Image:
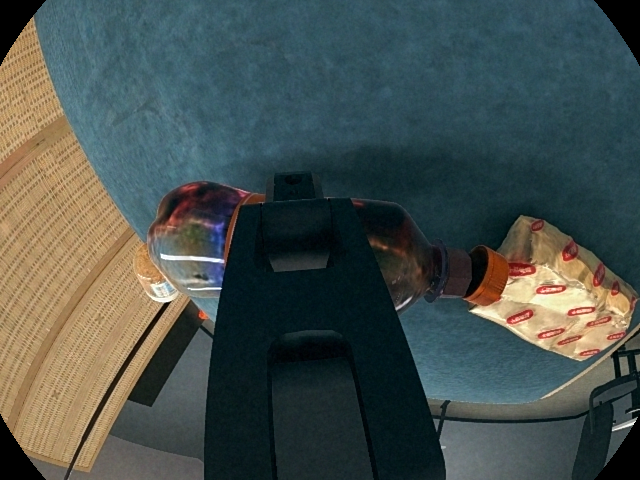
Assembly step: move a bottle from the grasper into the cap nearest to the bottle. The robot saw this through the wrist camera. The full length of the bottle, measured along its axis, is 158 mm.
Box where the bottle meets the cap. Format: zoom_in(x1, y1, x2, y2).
zoom_in(340, 180, 530, 370)
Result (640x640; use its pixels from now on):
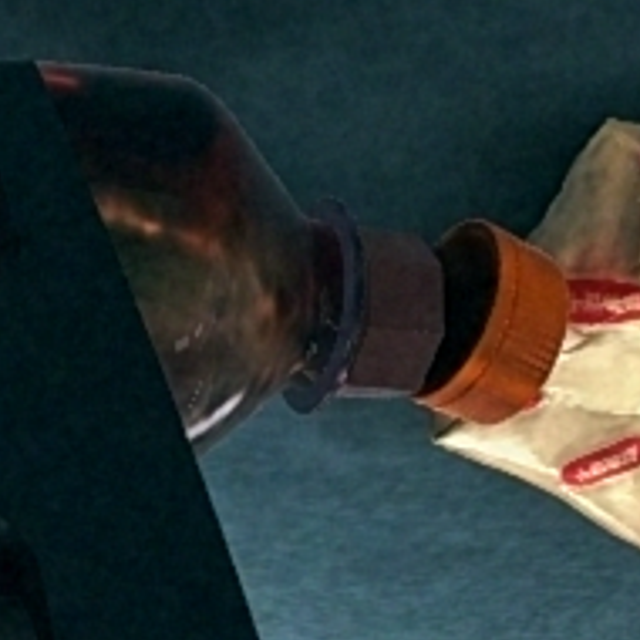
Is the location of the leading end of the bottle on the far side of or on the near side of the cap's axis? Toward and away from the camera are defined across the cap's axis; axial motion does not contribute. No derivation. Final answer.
near side
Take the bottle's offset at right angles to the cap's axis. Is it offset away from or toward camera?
Toward
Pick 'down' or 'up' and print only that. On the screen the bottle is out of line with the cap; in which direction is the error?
down
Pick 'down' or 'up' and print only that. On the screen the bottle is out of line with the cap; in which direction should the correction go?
up
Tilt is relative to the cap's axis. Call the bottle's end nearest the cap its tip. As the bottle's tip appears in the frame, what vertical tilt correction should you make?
Tip tilted down
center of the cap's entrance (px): (443, 307)
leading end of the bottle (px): (405, 318)
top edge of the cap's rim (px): (474, 229)
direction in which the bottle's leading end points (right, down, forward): [0.99, 0.13, -0.09]
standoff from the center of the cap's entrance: 8.4 mm
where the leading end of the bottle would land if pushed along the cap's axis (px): (447, 337)
